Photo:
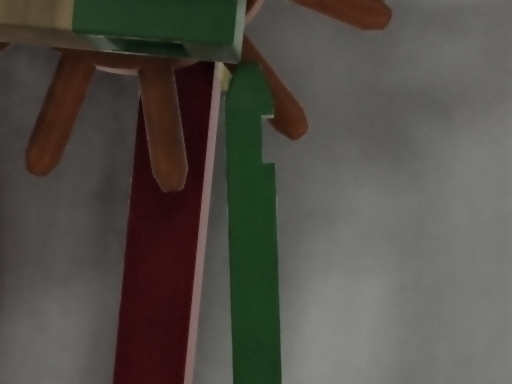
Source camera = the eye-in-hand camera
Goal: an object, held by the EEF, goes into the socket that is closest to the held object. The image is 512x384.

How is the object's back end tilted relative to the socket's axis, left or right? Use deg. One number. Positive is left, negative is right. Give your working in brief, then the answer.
Leading end at (247, 62)
30 mm back along its center line: (256, 350)
If it were straight, that would be at (221, 348)
The difference has a component of 35.2 px right
At about 9.45 px/mm, that's 35.2 / 9.45 = 3.7 mm
Its back end leans asin(3.7 / 30) = 7° that way, so its leading end points left
So: -7
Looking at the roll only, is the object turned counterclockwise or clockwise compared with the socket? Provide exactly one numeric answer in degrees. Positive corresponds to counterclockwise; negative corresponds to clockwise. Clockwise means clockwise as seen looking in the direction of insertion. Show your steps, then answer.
Across its leading end, its midline runs from (232, 63) to (263, 62)
Matched to the socket, that would run from (232, 63) to (263, 61)
So it's rolled about 1° clockwise
So: -1
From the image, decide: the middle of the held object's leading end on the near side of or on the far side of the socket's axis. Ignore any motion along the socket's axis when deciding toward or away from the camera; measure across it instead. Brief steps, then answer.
Leading end at (247, 62), socket at (150, 46)
Gap along the axis ≈ 0.3 mm
Pushed straight in, it lands at (248, 59)
Its miss has a component of 1.4 px to the far side
Scale that way ≈ 1.82 px/mm
Offset = 1.4 / 1.82 = 0.8 mm
So: Far side
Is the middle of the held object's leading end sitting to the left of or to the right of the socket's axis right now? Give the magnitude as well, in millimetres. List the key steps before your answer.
Leading end at (247, 62), socket at (150, 46)
Gap along the axis ≈ 0.3 mm
Pushed straight in, it lands at (248, 59)
Its miss has a component of 98.6 px right
Scale that way ≈ 9.97 px/mm
Offset = 98.6 / 9.97 = 9.9 mm
So: Right, 9.9 mm
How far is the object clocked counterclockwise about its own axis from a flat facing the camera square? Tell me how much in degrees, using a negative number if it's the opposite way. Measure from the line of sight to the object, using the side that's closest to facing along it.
+2
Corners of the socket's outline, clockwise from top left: (112, 38), (176, 44), (185, 54), (126, 49)
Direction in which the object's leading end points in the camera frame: [-0.03, -1.00, -0.04]
